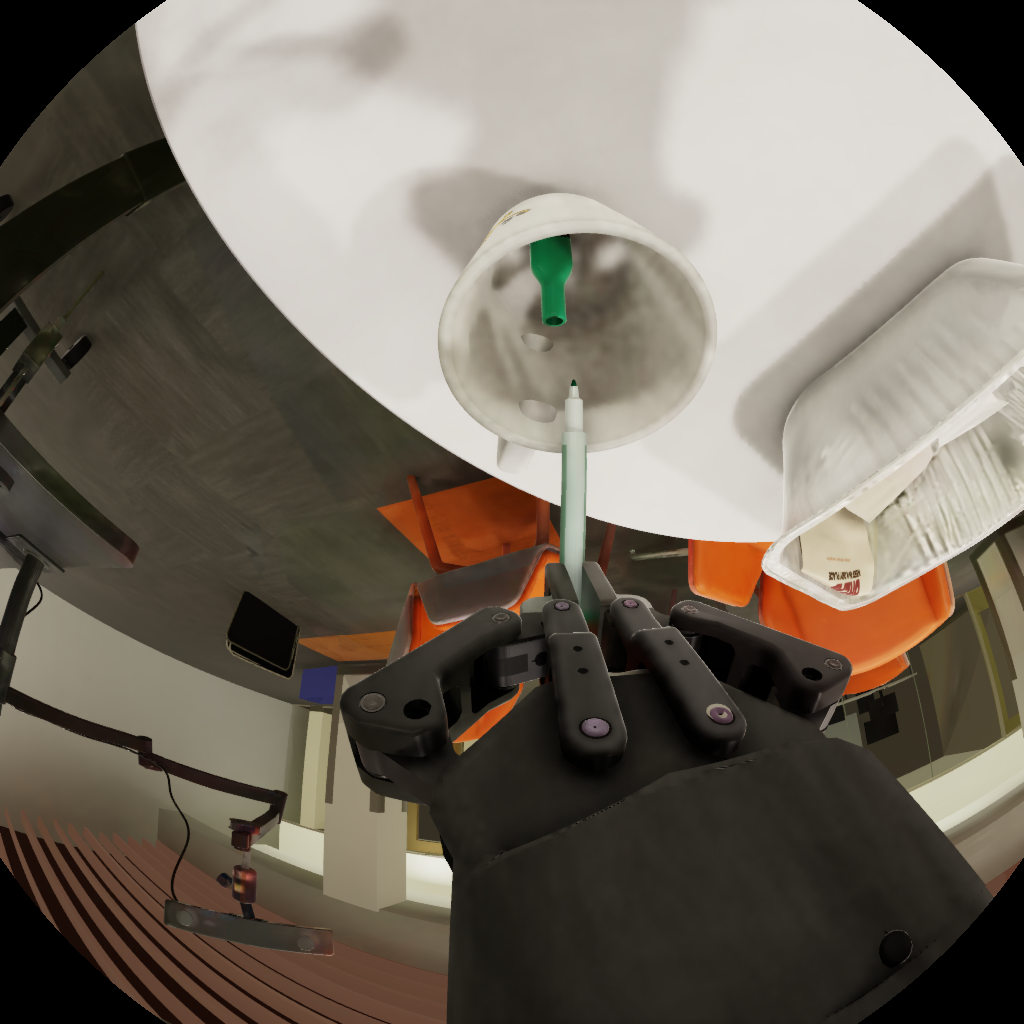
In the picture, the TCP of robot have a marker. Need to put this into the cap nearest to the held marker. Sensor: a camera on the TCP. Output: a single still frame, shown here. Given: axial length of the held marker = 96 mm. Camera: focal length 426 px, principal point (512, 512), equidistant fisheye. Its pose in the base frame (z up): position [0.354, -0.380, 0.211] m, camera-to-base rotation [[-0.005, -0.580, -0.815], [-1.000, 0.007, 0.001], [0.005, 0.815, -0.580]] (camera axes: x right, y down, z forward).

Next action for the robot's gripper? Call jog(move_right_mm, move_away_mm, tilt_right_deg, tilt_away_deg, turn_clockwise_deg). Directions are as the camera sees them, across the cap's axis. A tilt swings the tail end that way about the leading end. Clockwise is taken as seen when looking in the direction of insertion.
jog(-6.7, 0.6, 2, -8, 0)
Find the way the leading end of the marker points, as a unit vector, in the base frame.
[0.66, -0.01, -0.76]
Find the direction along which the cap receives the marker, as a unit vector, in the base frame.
[0.54, 0.00, -0.84]
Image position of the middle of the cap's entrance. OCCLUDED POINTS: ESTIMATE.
(554, 321)
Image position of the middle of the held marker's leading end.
(573, 379)
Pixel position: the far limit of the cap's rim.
(554, 325)
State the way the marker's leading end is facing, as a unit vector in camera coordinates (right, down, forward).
[0.01, -1.00, -0.10]
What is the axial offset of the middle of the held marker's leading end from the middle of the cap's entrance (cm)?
2.70 cm
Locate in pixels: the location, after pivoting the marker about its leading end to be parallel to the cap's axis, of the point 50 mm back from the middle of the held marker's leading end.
(577, 505)
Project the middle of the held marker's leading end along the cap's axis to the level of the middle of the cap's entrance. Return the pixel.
(570, 320)
